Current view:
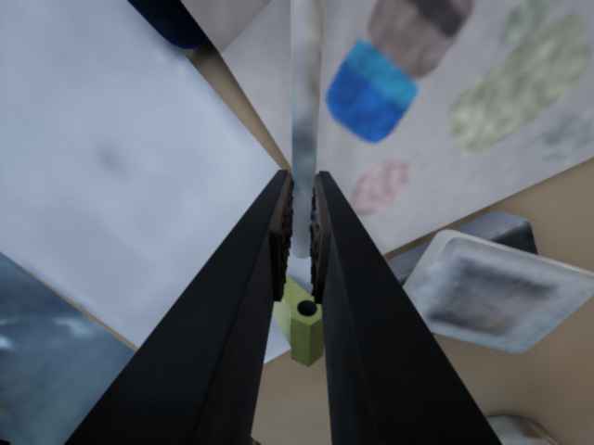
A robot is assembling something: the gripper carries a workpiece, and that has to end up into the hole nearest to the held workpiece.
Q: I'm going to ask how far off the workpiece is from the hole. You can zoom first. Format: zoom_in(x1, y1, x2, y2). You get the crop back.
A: zoom_in(220, 210, 380, 370)
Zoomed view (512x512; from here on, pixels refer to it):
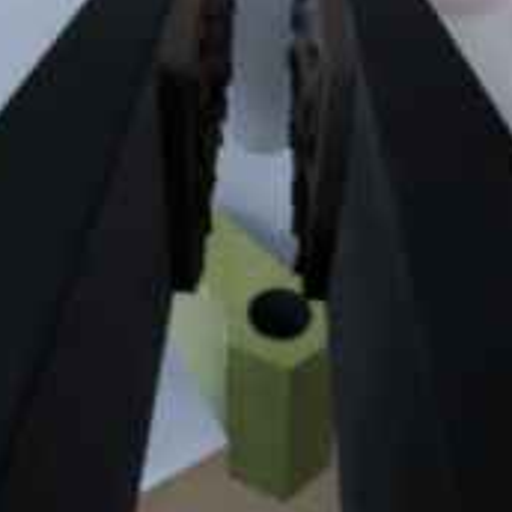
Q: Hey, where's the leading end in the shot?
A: (263, 143)
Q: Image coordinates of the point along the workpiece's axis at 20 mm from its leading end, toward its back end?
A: (266, 24)
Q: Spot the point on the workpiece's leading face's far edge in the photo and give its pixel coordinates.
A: (264, 127)
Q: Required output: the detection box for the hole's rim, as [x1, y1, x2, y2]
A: [249, 289, 310, 338]
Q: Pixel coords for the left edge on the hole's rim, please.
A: (249, 311)
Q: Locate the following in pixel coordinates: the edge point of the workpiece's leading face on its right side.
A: (293, 144)
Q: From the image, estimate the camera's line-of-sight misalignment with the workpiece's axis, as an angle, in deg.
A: 56°
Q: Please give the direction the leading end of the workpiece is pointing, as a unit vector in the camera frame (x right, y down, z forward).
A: [-0.01, 0.92, 0.39]
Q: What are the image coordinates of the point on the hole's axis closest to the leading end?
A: (284, 144)
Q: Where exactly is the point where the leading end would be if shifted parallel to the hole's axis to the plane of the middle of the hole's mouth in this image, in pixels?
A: (261, 312)
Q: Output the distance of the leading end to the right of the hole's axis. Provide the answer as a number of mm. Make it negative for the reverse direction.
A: -3.3
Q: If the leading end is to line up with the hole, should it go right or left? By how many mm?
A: right, 3.3 mm
